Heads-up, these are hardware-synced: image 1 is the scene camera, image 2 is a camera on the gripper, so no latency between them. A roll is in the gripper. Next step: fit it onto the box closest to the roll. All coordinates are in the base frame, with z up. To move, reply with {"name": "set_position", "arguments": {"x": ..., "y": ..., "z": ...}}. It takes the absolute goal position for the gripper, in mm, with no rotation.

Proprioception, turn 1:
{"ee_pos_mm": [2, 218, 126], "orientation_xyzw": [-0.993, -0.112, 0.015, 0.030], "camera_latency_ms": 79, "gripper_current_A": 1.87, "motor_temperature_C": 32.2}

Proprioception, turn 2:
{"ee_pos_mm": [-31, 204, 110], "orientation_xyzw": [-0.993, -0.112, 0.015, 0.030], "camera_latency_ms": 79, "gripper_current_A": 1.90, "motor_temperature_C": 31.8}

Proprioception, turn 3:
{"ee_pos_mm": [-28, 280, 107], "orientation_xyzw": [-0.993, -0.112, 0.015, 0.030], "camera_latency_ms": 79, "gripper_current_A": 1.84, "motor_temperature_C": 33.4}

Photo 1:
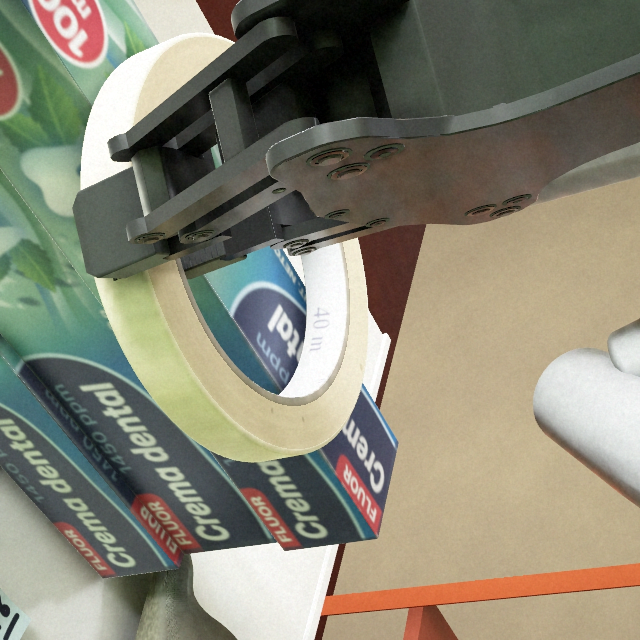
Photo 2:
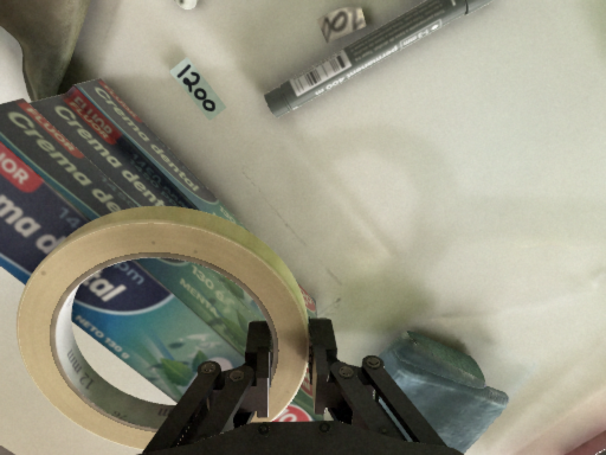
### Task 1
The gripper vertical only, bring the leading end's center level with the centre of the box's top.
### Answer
{"name": "set_position", "arguments": {"x": -28, "y": 280, "z": 106}}
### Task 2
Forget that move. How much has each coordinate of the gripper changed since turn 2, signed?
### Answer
[3, 76, -3]
